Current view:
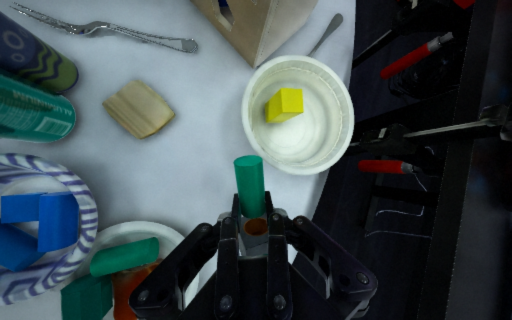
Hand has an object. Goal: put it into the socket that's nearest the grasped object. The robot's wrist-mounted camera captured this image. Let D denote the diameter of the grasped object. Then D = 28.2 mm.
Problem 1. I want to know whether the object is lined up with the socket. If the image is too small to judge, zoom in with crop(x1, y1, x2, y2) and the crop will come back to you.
crop(200, 120, 330, 250)
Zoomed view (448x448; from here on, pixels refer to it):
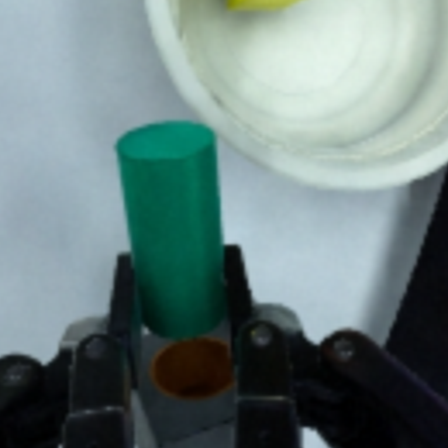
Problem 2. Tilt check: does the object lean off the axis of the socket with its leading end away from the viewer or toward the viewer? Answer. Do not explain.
away
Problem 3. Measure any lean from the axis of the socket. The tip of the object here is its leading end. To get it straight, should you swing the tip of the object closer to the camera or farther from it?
closer
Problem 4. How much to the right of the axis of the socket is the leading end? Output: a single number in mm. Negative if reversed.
-2.4
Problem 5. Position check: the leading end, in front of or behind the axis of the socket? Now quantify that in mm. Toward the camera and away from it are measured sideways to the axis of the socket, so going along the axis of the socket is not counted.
in front, 2.5 mm
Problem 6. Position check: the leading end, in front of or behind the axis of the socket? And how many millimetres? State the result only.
in front, 2.5 mm
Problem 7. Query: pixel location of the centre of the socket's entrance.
(196, 365)
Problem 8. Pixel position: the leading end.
(183, 308)
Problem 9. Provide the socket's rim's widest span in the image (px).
86 px
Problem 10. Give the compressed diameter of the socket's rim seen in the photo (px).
58 px
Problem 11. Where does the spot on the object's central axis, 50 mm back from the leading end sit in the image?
(168, 168)
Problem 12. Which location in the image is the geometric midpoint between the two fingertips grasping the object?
(180, 269)
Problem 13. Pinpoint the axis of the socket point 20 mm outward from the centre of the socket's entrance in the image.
(191, 314)
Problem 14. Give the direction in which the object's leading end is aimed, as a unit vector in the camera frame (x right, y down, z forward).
[0.08, 0.92, 0.37]
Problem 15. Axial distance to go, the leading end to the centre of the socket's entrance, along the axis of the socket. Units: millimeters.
23.9 mm
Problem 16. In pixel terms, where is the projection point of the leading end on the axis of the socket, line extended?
(190, 303)
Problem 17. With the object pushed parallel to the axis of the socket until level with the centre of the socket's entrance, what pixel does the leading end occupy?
(189, 371)
